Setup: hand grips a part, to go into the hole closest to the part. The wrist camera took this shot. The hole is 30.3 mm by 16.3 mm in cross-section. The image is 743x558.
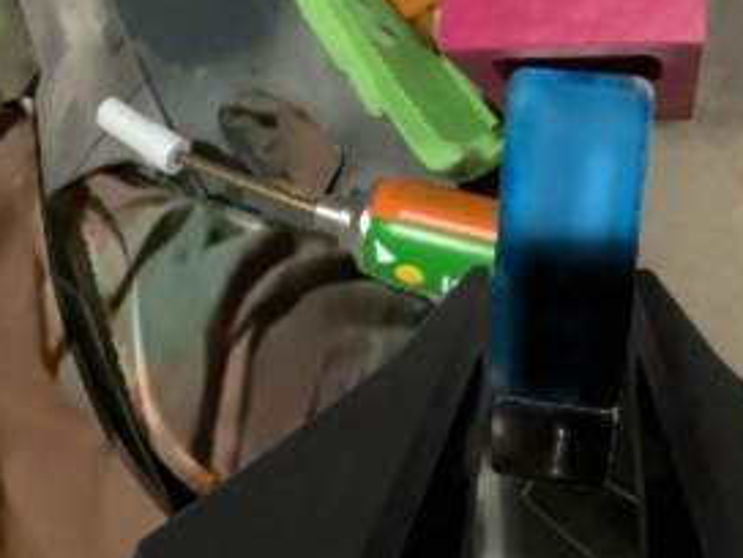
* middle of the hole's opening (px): (578, 70)
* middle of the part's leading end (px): (583, 73)
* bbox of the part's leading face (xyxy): [509, 65, 653, 80]
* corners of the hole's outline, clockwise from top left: (485, 59), (662, 54), (663, 81), (508, 84)
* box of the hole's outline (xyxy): [485, 54, 663, 84]
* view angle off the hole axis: 73.0 degrees
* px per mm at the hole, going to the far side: 1.6
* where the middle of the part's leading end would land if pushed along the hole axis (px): (583, 64)
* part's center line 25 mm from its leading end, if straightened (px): (580, 217)
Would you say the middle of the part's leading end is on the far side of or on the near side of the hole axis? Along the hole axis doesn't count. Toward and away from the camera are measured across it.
near side
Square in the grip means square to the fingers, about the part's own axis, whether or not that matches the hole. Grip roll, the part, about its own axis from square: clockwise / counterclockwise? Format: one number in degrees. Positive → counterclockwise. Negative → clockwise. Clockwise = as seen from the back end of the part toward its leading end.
8.3
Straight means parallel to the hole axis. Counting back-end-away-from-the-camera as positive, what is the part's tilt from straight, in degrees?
12.8 degrees
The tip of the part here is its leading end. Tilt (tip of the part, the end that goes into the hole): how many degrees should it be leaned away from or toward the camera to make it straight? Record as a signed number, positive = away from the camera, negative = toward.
12.8°
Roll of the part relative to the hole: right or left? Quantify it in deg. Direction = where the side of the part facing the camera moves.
1.1 degrees right
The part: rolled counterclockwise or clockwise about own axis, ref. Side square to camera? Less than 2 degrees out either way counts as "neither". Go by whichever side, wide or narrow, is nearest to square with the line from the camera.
counterclockwise
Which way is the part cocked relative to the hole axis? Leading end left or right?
right
